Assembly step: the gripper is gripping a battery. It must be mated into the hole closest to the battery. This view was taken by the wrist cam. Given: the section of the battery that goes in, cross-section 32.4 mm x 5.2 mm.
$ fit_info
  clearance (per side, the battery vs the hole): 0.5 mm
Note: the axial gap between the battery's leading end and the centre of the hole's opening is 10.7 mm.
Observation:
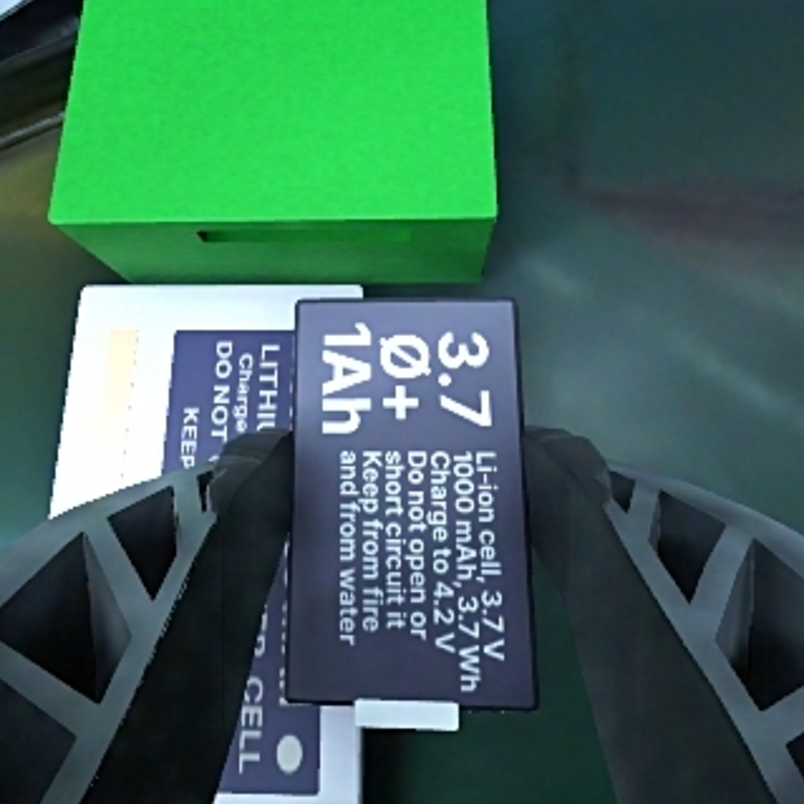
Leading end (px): [405, 299]
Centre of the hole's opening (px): [304, 235]
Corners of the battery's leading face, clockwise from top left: [293, 297], [517, 294], [514, 300], [299, 303]
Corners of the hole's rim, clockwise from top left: [194, 230], [411, 228], [411, 240], [204, 242]
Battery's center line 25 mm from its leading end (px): [407, 480]
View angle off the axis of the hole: 72.3 deg
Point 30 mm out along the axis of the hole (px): [296, 436]
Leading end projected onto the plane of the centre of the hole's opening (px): [404, 229]
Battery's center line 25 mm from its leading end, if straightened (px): [406, 480]

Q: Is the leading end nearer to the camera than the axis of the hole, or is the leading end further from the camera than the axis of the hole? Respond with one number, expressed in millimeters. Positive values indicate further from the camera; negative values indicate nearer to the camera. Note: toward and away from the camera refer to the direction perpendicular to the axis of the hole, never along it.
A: -4

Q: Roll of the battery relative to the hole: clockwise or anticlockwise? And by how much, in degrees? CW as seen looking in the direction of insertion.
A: 1.0 deg anticlockwise

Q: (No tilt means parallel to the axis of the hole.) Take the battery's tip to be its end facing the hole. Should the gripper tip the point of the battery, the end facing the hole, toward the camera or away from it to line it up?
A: Away from it
